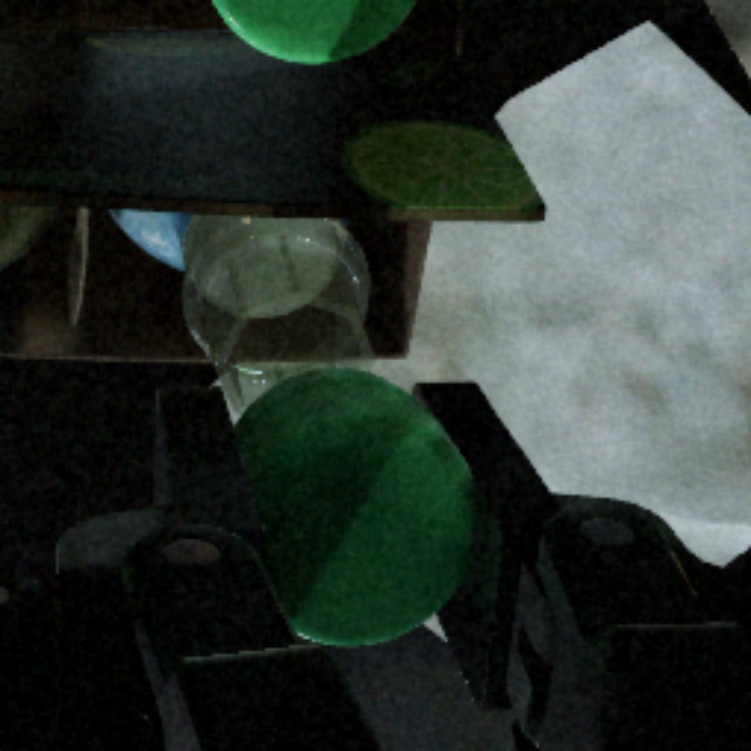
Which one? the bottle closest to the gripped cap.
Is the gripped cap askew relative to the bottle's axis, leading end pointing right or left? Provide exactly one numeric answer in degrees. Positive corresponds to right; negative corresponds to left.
-6

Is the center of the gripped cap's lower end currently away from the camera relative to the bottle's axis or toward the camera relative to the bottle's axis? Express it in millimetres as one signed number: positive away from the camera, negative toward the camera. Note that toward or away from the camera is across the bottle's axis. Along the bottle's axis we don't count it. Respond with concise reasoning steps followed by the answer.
Leading end at [329, 476], bottle at [295, 362]
Gap along the axis ≈ 26.8 mm
Pushed straight on, it lands at [296, 349]
Its miss has a component of 12.8 px toward the camera
Scale that way ≈ 6.66 px/mm
Offset = 12.8 / 6.66 = 1.9 mm
Answer: -1.9

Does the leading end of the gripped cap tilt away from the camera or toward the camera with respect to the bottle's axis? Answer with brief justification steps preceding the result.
Leading end at [329, 476]
10 mm back along its center line: [347, 507]
If it were straight, that would be at [343, 532]
The difference has a component of 20.8 px toward the camera
At about 7.32 px/mm, that's 20.8 / 7.32 = 2.8 mm
Its rear end leans asin(2.8 / 10) = 16° that way, so its leading end points away from the camera
Answer: away
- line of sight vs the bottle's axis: 33°
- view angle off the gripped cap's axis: 22°
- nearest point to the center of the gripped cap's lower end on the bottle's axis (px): [327, 490]
